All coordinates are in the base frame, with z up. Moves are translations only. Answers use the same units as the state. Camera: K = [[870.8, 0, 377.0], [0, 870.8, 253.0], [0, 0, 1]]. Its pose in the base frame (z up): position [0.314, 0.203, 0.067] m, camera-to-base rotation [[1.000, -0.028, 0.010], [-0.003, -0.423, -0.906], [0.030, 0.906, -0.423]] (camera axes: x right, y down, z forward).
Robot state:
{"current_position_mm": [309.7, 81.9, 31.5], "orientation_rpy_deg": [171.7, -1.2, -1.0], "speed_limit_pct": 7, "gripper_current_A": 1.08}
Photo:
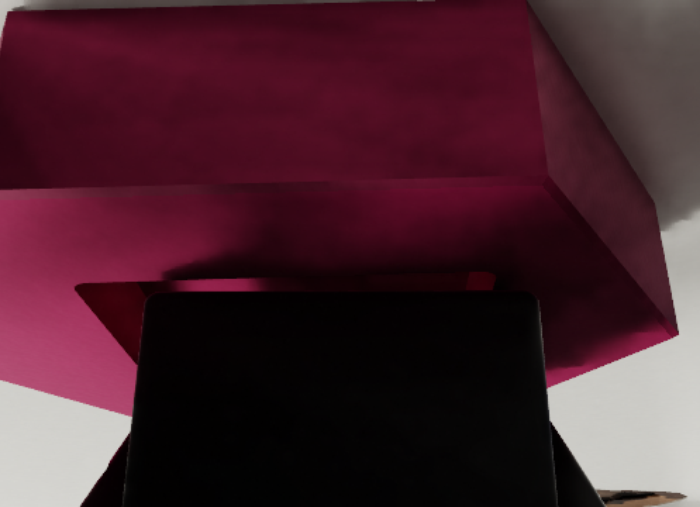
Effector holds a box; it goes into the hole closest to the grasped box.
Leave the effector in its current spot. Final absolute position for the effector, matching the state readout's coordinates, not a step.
[309.7, 81.9, 31.5]
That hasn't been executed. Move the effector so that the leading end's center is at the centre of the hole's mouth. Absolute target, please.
[302.9, 77.1, 29.5]
